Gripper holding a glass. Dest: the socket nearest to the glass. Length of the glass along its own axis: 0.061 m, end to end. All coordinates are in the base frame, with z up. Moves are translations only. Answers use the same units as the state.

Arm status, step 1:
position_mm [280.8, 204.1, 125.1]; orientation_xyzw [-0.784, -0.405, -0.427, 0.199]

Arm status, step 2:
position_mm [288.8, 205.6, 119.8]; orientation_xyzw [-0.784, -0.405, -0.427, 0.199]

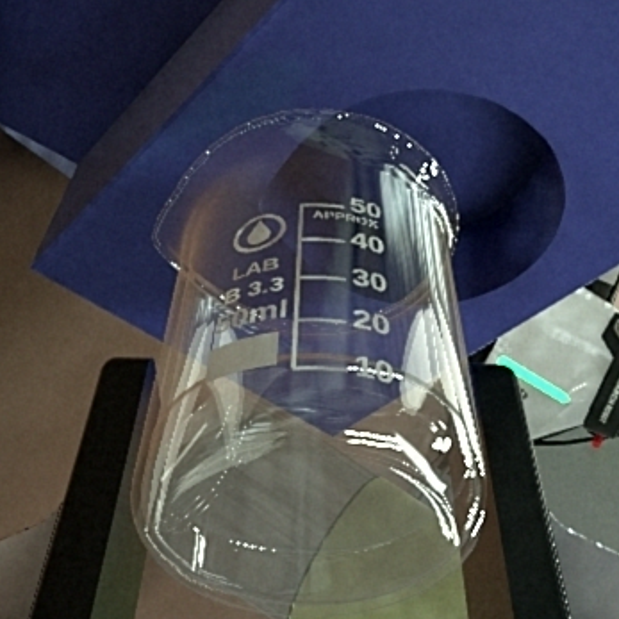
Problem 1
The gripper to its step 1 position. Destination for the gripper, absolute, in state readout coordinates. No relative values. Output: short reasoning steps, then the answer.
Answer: Now at [288.8, 205.6, 119.8]
Move by [-8.0, -1.5, 5.3]
x: 288.8 - 8.0 = 280.8
y: 205.6 - 1.5 = 204.1
z: 119.8 + 5.3 = 125.1
So: [280.8, 204.1, 125.1]
